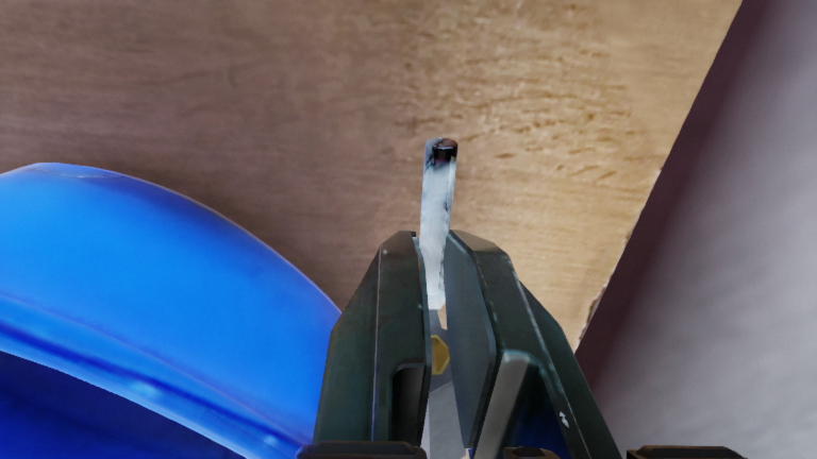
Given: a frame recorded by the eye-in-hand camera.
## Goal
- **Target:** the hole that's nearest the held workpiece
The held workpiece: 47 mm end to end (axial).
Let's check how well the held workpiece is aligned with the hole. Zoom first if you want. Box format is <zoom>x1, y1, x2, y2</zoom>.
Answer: <zoom>330, 120, 580, 370</zoom>
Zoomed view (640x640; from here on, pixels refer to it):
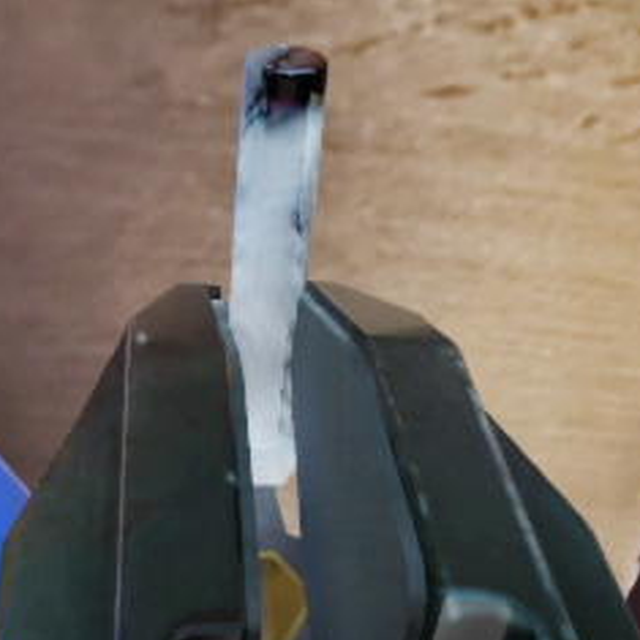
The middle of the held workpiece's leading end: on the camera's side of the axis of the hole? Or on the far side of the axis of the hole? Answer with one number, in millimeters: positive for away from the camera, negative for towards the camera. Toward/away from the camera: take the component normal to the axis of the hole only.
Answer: 0
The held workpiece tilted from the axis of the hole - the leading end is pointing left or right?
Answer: Left
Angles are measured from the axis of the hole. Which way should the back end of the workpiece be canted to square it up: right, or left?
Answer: It should be canted left.
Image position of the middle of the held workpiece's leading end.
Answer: [254, 455]
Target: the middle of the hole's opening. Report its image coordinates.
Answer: [244, 600]
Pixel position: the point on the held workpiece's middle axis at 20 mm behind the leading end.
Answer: [266, 307]
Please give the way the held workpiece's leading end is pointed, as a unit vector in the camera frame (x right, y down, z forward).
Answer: [-0.04, 0.85, 0.53]
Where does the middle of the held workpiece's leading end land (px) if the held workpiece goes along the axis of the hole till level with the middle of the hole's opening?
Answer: [257, 597]
